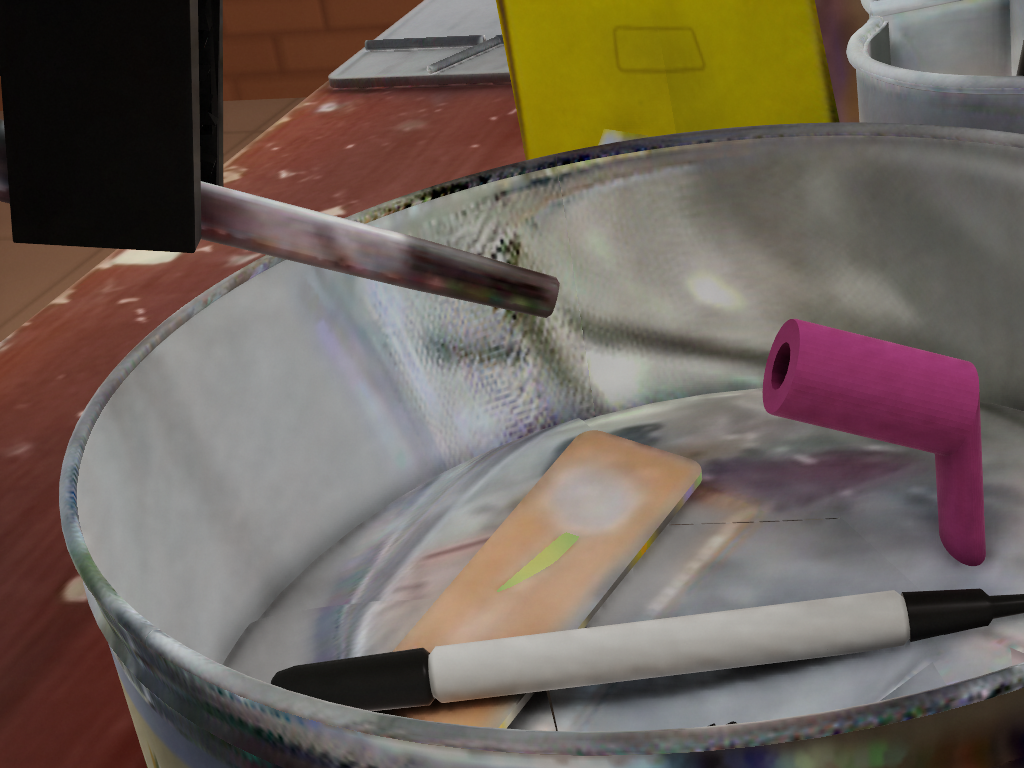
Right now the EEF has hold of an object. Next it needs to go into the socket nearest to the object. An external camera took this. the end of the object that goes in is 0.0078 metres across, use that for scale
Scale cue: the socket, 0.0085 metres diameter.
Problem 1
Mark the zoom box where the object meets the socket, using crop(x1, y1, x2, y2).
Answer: crop(350, 40, 950, 640)
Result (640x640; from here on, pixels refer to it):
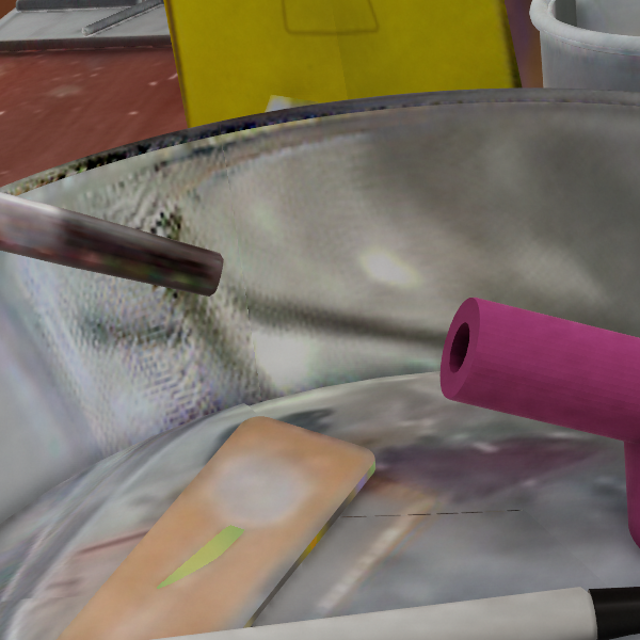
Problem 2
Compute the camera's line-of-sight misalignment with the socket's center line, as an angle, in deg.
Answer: 72°
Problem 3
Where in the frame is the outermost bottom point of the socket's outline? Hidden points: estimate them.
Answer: (453, 373)
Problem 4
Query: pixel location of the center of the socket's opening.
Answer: (459, 347)
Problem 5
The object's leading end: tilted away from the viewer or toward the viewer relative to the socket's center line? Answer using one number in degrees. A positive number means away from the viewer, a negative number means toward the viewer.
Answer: -3
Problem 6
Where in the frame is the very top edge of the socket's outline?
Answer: (465, 322)
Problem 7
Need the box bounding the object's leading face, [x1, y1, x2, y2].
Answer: [212, 254, 224, 297]
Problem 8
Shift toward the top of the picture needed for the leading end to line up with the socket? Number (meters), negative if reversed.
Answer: -0.0021
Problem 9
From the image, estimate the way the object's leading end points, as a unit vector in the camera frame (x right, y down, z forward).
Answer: [0.97, 0.23, 0.11]
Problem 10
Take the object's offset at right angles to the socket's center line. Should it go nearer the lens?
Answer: Yes
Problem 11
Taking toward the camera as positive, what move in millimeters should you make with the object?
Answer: 1.8 mm
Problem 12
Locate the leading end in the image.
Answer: (218, 275)
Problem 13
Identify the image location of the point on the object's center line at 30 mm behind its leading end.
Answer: (34, 229)
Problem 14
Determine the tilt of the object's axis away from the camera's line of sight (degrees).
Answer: 83°
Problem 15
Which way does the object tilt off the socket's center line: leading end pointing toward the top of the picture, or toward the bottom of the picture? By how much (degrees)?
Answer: 0°
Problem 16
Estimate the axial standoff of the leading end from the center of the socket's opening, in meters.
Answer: 0.0408 m
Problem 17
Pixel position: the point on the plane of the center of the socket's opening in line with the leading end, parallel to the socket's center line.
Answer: (459, 334)
